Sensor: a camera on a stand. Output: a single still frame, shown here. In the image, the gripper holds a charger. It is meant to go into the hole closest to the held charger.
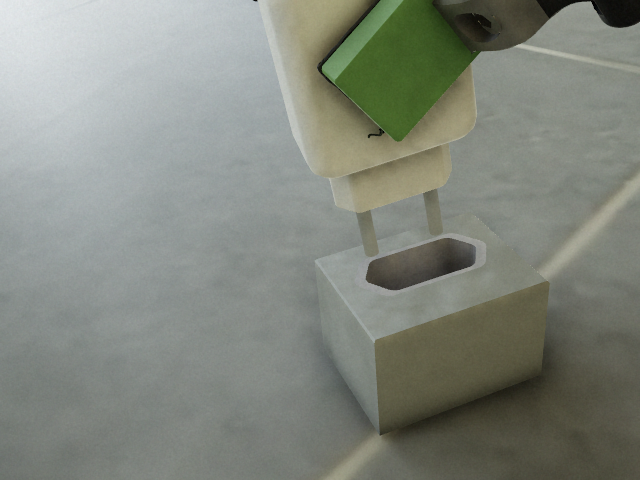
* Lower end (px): (404, 241)
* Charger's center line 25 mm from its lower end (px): (389, 162)
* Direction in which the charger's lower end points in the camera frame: [0.21, 0.79, 0.58]
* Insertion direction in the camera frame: [0.08, 0.82, 0.56]
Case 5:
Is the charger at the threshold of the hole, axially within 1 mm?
No
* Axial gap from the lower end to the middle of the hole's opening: 11 mm
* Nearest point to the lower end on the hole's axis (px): (421, 231)
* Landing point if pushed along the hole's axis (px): (405, 273)
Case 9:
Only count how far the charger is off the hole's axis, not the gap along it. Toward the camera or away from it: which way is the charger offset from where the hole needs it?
Toward
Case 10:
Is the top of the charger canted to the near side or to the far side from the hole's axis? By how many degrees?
3 degrees to the near side
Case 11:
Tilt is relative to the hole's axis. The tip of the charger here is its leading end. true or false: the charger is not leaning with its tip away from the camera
false
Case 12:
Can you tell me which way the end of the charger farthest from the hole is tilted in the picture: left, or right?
Left
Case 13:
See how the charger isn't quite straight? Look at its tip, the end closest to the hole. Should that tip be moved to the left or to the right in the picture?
Left
